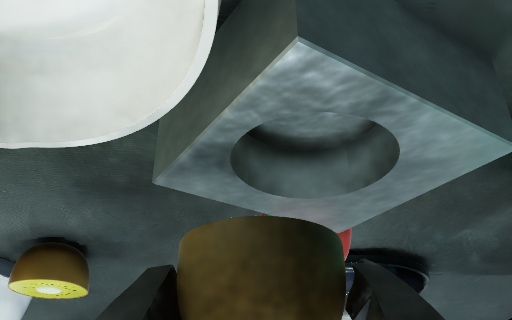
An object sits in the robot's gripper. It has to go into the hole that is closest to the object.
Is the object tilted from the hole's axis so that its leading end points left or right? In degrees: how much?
0.7° left

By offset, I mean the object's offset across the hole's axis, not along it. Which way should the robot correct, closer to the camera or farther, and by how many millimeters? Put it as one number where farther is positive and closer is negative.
-1.1 mm

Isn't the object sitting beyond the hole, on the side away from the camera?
Yes

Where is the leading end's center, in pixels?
(259, 246)

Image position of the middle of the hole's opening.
(312, 161)

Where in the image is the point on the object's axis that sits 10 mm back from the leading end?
(260, 281)

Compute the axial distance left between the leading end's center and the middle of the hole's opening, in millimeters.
26.5

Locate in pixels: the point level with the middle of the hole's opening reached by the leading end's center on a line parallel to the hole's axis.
(258, 165)

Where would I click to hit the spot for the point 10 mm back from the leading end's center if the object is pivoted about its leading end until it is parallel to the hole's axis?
(259, 281)
